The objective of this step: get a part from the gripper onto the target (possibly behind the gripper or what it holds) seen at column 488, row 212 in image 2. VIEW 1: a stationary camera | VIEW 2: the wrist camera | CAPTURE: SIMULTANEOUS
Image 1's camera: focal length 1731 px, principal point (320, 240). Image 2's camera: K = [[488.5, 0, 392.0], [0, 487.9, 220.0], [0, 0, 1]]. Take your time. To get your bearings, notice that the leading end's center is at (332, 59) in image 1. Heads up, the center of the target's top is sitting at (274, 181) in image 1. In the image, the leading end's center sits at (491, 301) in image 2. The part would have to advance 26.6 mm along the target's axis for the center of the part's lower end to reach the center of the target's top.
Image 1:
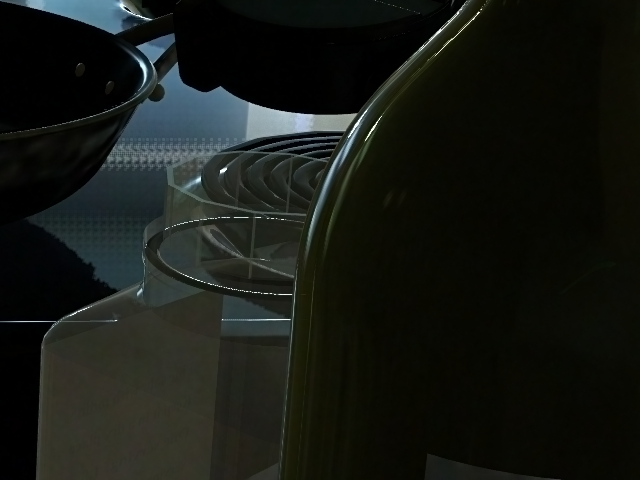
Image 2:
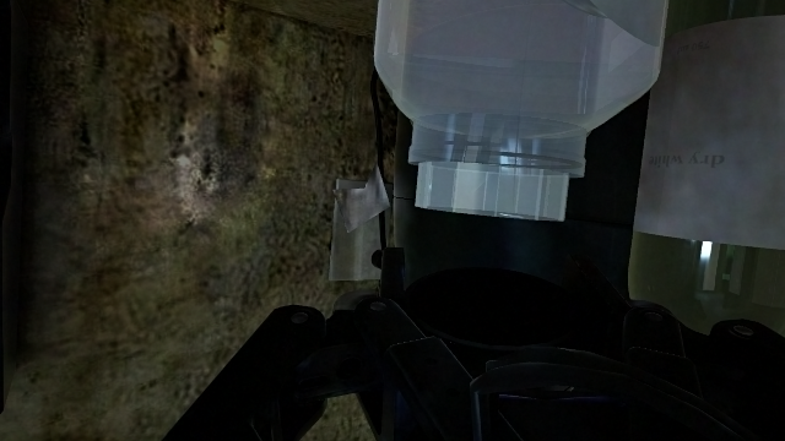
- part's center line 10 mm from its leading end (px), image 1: (331, 17)
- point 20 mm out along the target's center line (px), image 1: (282, 93)
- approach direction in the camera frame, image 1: [-0.09, 0.95, 0.31]
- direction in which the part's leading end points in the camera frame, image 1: [0.02, 0.86, 0.52]
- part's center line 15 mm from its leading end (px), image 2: (488, 344)
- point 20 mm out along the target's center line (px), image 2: (482, 272)
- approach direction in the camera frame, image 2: [0.09, -0.99, -0.07]
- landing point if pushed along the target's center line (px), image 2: (500, 215)
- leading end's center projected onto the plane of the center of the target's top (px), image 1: (321, 173)
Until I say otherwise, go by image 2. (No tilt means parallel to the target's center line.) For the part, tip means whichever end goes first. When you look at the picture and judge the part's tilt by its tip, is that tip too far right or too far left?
The tip is too far left.
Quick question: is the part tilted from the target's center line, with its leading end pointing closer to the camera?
yes
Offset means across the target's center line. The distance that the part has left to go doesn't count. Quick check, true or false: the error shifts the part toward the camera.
True
